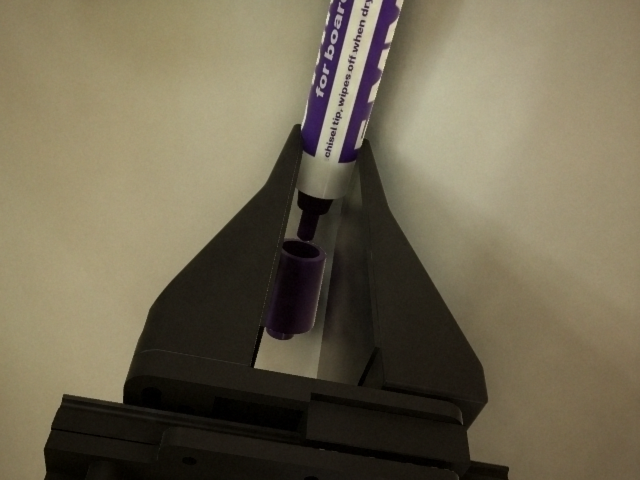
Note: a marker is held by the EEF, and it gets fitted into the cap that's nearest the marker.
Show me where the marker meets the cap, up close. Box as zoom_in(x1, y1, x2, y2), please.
zoom_in(240, 140, 380, 280)
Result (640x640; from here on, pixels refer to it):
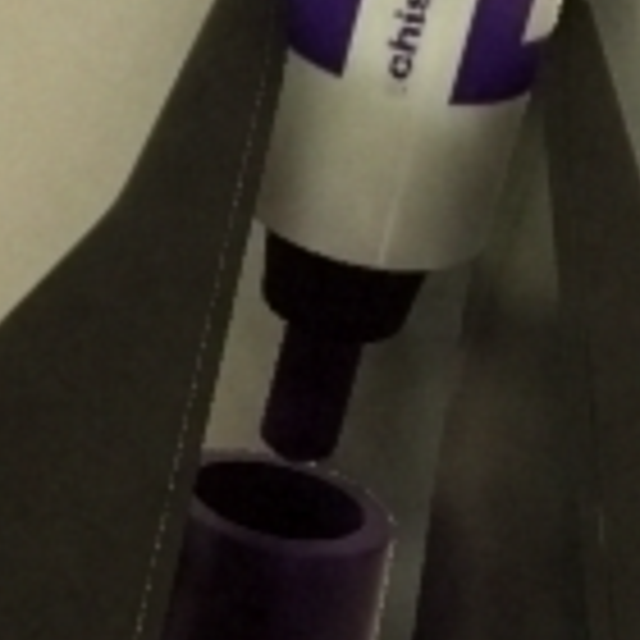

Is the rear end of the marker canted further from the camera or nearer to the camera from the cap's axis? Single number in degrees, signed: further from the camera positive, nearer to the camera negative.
-10

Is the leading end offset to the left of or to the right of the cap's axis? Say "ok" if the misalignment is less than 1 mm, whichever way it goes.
ok

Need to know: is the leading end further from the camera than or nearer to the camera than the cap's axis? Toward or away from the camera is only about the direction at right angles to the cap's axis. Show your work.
Leading end at (291, 464), cap at (277, 499)
Gap along the axis ≈ 1.2 mm
Pushed straight in, it lands at (287, 481)
Its miss has a component of 20.3 px further from the camera
Scale that way ≈ 6.2 px/mm
Offset = 20.3 / 6.2 = 3.3 mm
=> Further

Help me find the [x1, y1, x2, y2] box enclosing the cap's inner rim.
[190, 460, 363, 540]

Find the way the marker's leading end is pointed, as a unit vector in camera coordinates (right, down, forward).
[-0.23, 0.82, 0.52]

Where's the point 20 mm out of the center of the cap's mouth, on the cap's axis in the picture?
(351, 201)

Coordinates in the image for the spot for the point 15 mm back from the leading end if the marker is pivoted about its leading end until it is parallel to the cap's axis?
(345, 245)
